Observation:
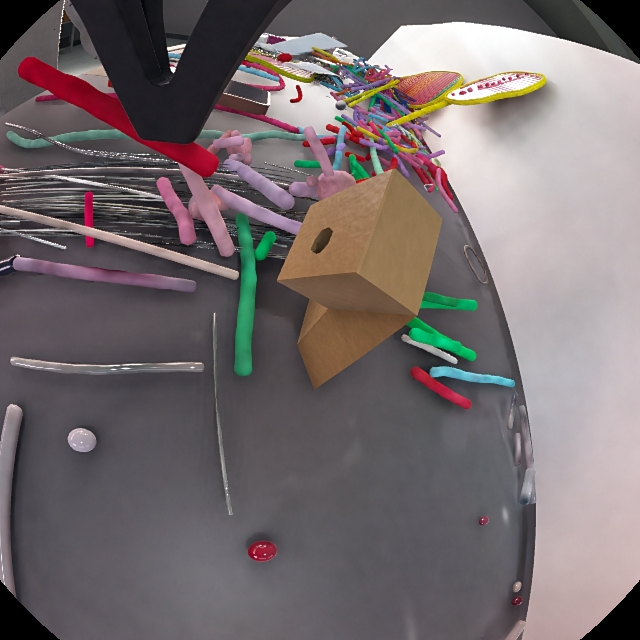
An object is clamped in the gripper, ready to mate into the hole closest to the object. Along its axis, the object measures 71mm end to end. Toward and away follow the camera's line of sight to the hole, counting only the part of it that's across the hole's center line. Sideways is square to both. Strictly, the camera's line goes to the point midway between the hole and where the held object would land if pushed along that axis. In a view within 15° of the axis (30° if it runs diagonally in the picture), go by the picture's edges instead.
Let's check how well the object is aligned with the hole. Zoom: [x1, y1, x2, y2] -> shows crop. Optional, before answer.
[200, 110, 420, 330]
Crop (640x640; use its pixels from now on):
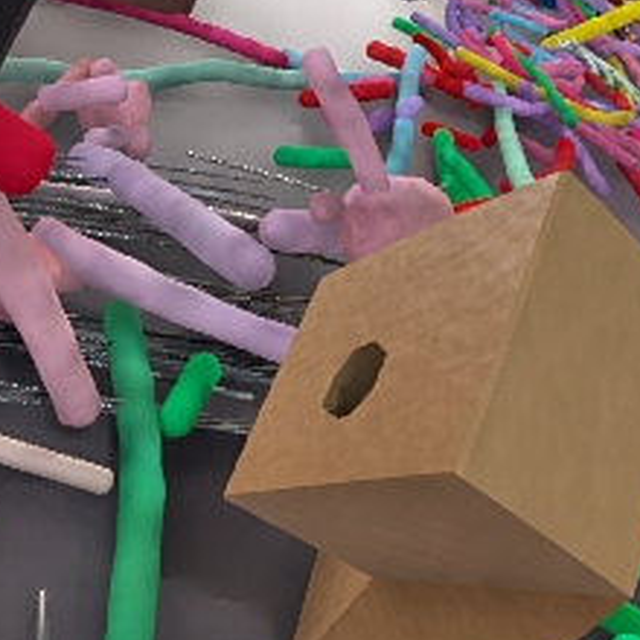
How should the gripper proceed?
Tilt the object's tail end 3 degrees toward the bottom of the picture and 3 degrees to the far side, pivoting on its leading end. Move the object 1.2 mm toward the bottom of the picture and 1.6 mm to the near side. Then slide it straight in.
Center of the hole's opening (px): x=353, y=380
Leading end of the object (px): x=47, y=176
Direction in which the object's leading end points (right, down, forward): [0.71, 0.40, 0.58]
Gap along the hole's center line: 34.5 mm
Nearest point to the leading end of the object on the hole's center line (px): x=39, y=188
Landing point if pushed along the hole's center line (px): x=354, y=366
